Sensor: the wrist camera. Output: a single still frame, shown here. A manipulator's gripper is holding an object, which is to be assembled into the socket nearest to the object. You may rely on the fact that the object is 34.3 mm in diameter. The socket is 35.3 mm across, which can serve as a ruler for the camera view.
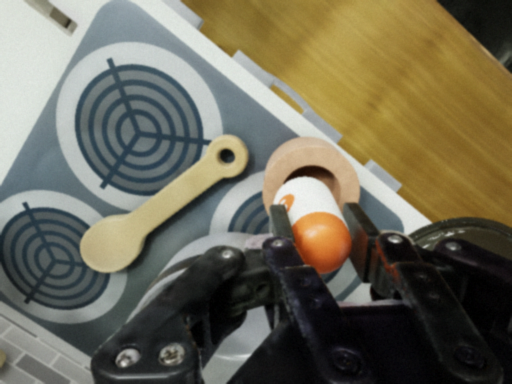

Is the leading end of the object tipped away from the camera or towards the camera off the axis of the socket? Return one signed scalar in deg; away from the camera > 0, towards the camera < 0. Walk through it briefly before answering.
Leading end at (302, 204)
50 mm back along its center line: (320, 244)
If it were straight, that would be at (310, 241)
The difference has a component of 6.0 px away from the camera
At about 2.06 px/mm, that's 6.0 / 2.06 = 2.9 mm
Its rear end leans asin(2.9 / 50) = 3° that way, so its leading end points towards the camera
So: -3

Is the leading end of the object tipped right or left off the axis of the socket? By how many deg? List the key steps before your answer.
Leading end at (302, 204)
50 mm back along its center line: (320, 244)
If it were straight, that would be at (310, 241)
The difference has a component of 8.2 px right
At about 2.28 px/mm, that's 8.2 / 2.28 = 3.6 mm
Its rear end leans asin(3.6 / 50) = 4° that way, so its leading end points left
So: Left, 4°

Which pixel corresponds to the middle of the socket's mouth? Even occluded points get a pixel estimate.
(310, 194)

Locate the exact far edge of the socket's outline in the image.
(317, 220)

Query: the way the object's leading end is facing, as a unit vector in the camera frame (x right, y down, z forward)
[-0.03, -0.33, 0.94]

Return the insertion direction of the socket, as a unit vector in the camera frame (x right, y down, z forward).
[0.06, -0.29, 0.95]

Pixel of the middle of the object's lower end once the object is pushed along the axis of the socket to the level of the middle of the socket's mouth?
(301, 199)
